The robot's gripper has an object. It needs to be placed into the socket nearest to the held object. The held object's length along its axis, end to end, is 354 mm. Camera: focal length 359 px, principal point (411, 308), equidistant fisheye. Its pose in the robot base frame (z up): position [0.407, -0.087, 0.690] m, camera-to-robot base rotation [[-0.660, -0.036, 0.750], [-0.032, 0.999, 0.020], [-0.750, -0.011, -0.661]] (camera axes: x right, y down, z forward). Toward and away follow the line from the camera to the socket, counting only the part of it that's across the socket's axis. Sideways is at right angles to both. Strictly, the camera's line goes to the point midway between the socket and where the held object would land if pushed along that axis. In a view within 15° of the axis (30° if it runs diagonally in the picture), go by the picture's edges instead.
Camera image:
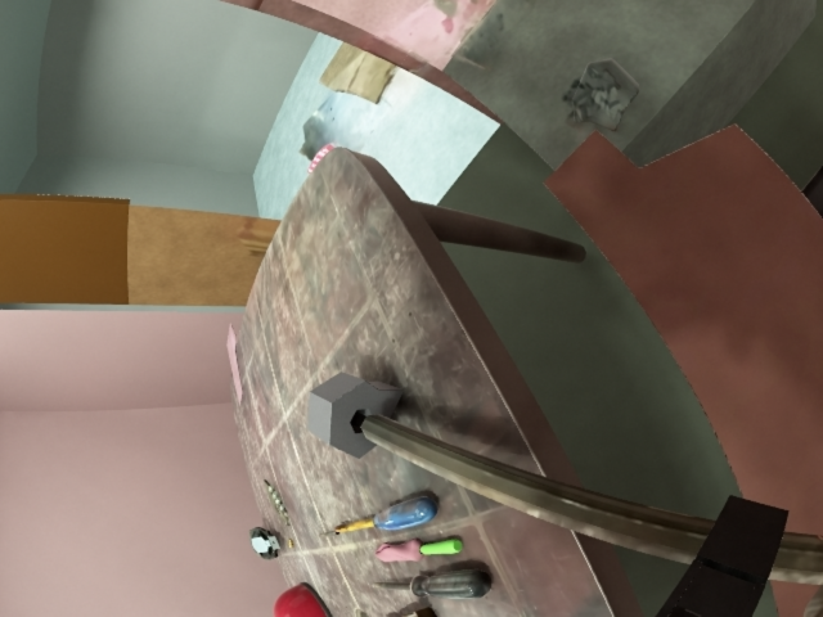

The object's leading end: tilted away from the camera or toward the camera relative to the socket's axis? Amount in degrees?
toward, 1 degree
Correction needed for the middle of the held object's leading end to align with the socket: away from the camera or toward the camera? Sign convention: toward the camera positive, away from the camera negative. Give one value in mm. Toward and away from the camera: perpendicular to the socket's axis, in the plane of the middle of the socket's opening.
1.7
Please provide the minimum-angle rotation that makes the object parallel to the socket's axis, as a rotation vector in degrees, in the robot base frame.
[0, 1, 0]
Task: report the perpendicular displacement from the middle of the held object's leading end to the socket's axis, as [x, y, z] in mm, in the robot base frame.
[0.0, -0.7, 1.6]
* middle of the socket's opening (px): (362, 421)
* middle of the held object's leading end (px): (371, 425)
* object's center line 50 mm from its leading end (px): (413, 445)
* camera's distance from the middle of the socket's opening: 29.6 cm
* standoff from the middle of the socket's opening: 10.4 mm
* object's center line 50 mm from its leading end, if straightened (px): (413, 445)
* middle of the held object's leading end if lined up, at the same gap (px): (369, 424)
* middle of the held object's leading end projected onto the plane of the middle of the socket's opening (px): (363, 421)
